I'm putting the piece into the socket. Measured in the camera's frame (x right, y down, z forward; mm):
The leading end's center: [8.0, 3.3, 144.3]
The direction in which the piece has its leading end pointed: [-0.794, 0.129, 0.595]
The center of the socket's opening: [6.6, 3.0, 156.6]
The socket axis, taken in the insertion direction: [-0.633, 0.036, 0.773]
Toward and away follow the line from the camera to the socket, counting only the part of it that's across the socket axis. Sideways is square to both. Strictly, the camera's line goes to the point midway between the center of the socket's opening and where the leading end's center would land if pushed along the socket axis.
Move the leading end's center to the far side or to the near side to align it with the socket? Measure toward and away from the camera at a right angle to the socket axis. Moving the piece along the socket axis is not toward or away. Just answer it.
Far side
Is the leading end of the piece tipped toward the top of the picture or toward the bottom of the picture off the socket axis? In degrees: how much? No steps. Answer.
5.3° down
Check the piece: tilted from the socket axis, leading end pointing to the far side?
No
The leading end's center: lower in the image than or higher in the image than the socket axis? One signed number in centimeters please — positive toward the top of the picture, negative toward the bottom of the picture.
-0.06
